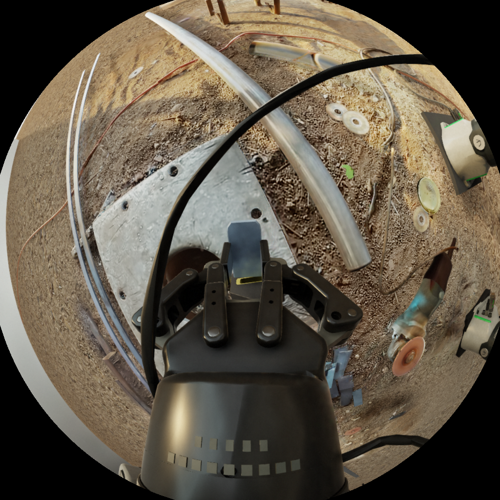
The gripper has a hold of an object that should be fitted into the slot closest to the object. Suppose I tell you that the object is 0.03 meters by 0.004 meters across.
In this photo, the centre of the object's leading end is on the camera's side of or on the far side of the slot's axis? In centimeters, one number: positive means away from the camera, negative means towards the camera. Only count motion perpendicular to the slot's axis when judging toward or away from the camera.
0.12
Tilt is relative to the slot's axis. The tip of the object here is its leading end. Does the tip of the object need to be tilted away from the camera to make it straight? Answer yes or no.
no
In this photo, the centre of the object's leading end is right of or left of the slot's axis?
Left
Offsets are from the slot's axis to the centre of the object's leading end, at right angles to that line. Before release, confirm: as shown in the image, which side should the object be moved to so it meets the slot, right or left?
Right
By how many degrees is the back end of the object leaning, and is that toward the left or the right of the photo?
6°, toward the right.
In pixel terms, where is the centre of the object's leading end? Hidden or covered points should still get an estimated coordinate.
(248, 275)
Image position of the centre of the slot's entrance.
(255, 279)
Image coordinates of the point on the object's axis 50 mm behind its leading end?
(244, 234)
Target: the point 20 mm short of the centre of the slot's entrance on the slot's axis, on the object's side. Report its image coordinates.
(252, 263)
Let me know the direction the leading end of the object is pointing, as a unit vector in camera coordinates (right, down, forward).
[0.06, 0.82, 0.58]
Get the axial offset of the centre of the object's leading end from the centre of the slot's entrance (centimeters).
0.57 cm
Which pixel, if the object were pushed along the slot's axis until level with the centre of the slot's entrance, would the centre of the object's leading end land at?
(248, 279)
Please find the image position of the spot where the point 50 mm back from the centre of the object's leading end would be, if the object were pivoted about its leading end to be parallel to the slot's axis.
(238, 232)
